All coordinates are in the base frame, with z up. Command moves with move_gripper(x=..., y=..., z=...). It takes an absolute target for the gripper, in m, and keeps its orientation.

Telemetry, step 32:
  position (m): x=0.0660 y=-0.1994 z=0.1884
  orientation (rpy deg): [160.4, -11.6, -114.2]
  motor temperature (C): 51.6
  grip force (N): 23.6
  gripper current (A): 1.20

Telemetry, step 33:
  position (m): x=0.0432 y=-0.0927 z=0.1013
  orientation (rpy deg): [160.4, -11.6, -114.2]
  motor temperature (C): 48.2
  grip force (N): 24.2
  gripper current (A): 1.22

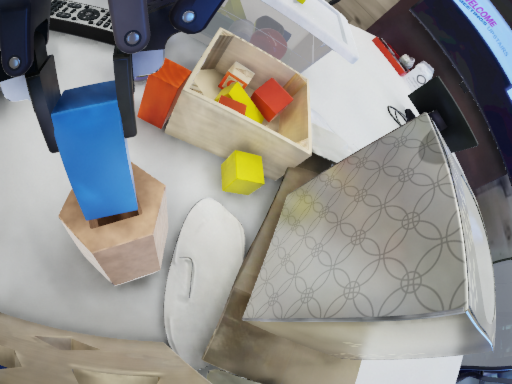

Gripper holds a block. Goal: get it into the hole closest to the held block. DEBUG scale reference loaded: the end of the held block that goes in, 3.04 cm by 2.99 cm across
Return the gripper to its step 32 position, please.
move_gripper(x=0.0660, y=-0.1994, z=0.1884)

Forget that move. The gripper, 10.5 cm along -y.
move_gripper(x=0.0432, y=-0.1977, z=0.1013)
